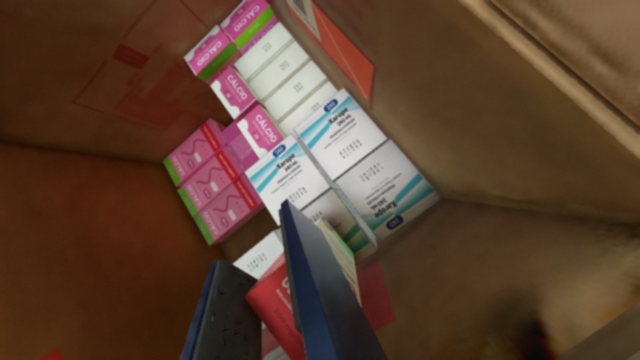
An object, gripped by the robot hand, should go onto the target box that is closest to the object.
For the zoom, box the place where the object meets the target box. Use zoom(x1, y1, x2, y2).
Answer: zoom(230, 140, 450, 360)
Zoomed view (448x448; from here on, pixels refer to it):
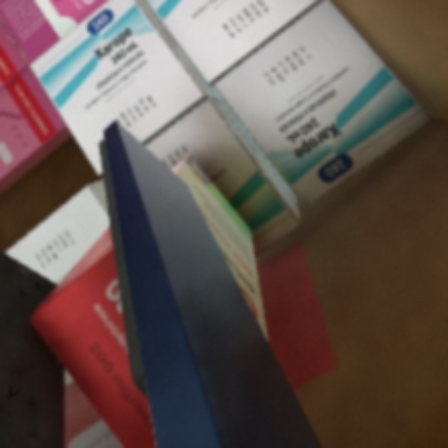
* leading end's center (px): (188,216)
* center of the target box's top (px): (195,200)
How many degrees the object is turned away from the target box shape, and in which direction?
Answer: 3.1° counterclockwise
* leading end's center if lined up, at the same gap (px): (192,203)
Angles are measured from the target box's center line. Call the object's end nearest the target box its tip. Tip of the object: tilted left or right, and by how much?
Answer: Left by 7.2°
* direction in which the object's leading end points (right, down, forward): [0.11, 0.03, 0.99]
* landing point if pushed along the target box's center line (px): (192,213)
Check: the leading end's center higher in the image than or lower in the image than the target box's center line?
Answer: lower
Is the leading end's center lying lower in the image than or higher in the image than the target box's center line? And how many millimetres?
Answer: lower, 5.4 mm
